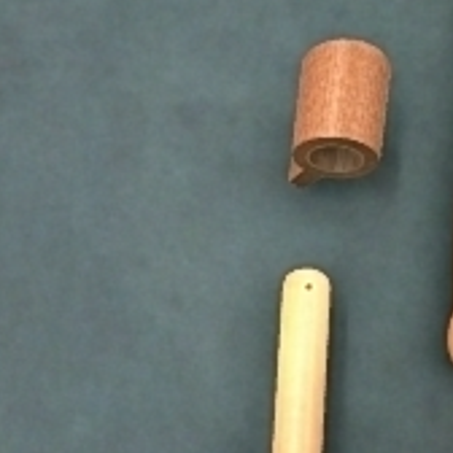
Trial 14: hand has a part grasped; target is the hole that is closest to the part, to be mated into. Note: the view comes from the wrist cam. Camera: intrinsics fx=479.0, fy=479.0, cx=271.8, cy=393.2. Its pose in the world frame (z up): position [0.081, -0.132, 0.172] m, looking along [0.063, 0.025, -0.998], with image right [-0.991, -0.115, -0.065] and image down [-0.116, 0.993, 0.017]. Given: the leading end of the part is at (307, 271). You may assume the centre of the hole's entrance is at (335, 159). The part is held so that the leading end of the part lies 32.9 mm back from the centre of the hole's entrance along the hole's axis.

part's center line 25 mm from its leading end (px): (303, 348)
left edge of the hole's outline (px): (308, 157)
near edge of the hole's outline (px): (337, 146)
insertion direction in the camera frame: [0.11, -0.99, -0.02]
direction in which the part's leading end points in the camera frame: [0.06, -0.99, 0.08]
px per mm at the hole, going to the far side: 1.6
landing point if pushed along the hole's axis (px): (319, 167)
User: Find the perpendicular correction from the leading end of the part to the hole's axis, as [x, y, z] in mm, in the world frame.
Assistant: [-4.5, 0.0, 6.1]
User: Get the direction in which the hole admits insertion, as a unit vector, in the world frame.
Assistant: [0.00, -1.00, 0.00]
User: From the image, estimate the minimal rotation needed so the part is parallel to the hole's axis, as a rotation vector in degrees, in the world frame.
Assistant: [-6, 0, -3]
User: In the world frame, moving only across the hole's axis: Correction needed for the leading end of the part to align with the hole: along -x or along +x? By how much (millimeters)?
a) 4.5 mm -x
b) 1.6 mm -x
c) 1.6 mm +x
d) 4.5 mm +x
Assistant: a
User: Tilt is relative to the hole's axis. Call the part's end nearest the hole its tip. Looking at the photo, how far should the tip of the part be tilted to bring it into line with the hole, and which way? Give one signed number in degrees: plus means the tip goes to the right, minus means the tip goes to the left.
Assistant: 3°
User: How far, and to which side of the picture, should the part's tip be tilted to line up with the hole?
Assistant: 3° to the right
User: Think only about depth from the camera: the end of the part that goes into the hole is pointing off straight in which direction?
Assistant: Away from the camera
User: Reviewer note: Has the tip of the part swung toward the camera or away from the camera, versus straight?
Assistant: The tip has swung 6° away from the camera.
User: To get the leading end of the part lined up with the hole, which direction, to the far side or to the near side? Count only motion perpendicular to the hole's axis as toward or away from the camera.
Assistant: near side
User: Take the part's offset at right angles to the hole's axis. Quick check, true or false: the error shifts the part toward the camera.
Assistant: False
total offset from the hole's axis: 7.6 mm
